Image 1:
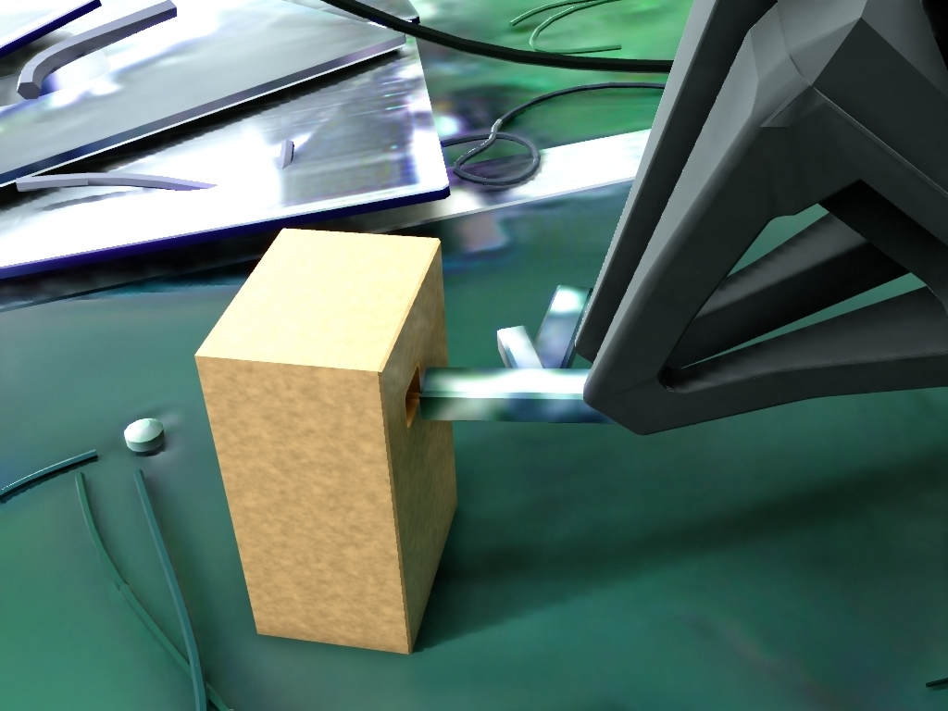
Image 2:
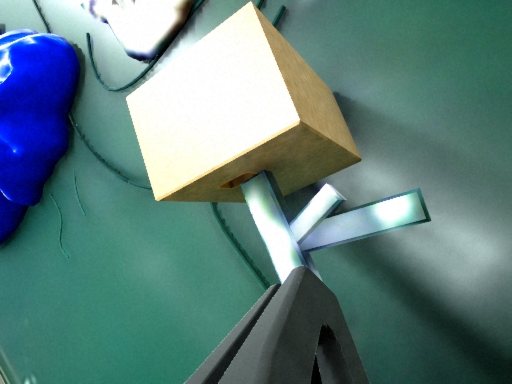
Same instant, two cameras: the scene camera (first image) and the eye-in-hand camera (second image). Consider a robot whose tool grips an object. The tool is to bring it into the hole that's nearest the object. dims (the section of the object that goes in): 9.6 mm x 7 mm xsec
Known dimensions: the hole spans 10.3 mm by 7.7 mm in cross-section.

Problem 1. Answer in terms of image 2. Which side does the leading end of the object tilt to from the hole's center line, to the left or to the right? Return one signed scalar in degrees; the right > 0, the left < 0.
-1
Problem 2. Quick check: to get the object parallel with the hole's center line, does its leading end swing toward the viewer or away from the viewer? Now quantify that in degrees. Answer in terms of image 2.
toward, 2°
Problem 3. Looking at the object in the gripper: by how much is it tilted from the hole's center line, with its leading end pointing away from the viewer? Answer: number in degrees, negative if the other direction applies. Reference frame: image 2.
2
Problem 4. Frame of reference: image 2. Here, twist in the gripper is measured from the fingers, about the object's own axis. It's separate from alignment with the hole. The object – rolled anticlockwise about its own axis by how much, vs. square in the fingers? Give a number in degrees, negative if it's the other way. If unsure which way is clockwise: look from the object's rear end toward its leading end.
-6
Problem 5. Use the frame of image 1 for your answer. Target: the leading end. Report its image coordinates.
(422, 393)
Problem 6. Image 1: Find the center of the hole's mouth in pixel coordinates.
(413, 396)
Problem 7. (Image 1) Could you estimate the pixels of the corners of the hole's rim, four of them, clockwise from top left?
(418, 364), (421, 396), (407, 430), (404, 397)
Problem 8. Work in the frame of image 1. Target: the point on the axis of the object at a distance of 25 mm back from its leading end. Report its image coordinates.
(554, 399)
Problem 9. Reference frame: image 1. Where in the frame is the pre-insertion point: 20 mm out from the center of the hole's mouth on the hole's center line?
(520, 406)
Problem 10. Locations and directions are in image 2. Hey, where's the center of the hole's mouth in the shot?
(238, 180)
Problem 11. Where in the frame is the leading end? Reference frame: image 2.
(255, 177)
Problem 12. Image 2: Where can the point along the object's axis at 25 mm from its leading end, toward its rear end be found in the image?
(286, 257)
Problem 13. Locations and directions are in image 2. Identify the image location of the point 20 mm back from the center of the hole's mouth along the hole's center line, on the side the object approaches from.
(261, 245)
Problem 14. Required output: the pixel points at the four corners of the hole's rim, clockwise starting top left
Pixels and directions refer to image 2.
(217, 187), (246, 172), (258, 174), (231, 188)
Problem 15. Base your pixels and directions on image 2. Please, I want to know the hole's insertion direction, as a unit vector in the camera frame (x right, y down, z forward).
[-0.33, -0.92, 0.21]
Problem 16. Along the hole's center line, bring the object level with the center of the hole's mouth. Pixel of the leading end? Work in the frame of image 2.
(254, 175)
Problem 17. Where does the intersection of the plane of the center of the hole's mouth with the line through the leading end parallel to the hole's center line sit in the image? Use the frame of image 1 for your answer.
(419, 392)
